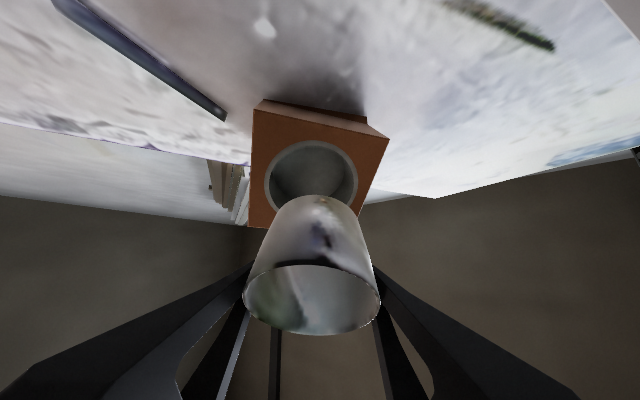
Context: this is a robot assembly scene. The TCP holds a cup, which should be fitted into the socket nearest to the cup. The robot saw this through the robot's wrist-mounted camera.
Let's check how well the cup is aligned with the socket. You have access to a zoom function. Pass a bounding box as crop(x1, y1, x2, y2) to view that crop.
crop(190, 110, 430, 350)
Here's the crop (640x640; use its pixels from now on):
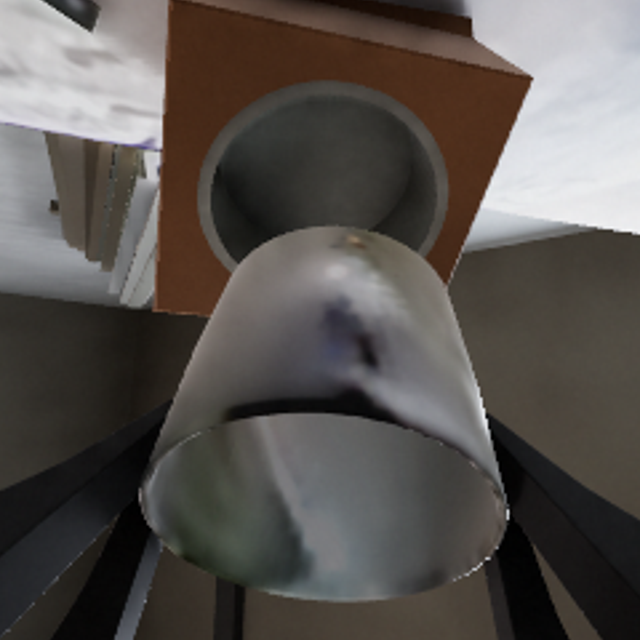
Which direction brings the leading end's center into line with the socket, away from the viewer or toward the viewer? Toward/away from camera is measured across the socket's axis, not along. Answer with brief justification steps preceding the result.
Leading end at (338,316), socket at (327,207)
Gap along the axis ≈ 32.6 mm
Pushed straight in, it lands at (326,247)
Its miss has a component of 38.5 px away from the viewer
Scale that way ≈ 2.8 px/mm
Offset = 38.5 / 2.8 = 13.8 mm
Answer: Toward
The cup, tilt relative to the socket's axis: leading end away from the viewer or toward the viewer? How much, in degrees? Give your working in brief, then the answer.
If it were straight, the cup would be seen about 42° from end-on
It's seen about 44° from end-on
Its tail end leans 44 - 42 = 2° away from the viewer, so its leading end points toward the viewer
Answer: 2° toward
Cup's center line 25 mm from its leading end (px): (333,396)
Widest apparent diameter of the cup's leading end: 224 px
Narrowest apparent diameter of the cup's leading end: 165 px
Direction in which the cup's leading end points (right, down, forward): [0.03, -0.58, 0.82]
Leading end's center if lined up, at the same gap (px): (340,272)
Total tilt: 9°
